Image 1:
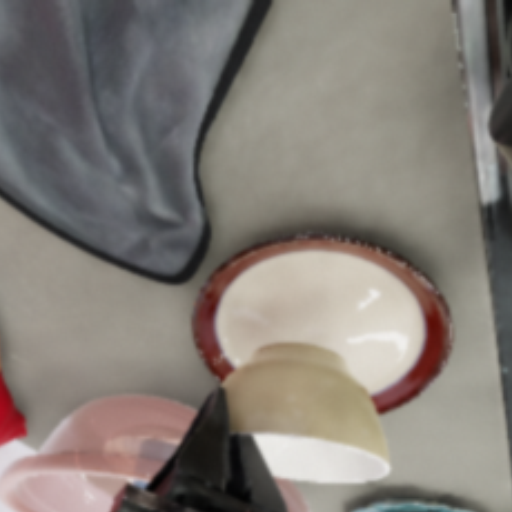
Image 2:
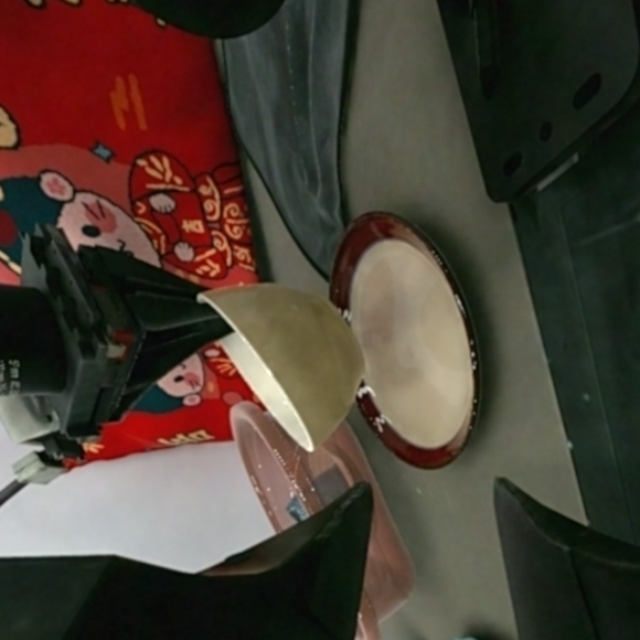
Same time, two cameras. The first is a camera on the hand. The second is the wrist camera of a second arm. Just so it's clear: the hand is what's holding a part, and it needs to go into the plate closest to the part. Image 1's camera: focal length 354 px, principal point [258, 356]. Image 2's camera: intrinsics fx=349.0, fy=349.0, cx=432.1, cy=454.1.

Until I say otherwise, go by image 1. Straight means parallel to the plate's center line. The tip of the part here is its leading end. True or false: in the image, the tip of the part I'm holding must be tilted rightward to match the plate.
True

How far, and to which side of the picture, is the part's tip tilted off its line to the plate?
1.9° to the left

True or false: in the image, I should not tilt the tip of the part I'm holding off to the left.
True

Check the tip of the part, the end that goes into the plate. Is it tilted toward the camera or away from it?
Toward the camera

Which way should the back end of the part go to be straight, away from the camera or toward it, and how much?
Toward the camera, 15.2 degrees.

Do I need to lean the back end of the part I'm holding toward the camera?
Yes.

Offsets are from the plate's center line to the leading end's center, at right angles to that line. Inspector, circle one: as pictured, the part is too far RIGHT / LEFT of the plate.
Left

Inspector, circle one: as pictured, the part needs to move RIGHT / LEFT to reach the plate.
Right

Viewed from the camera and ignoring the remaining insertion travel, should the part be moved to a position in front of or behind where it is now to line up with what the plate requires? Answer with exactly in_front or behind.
behind

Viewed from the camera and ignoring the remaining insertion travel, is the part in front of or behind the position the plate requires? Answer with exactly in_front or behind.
in_front

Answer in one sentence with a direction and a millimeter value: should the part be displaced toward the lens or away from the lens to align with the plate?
It should be displaced 23.0 mm away from the lens.
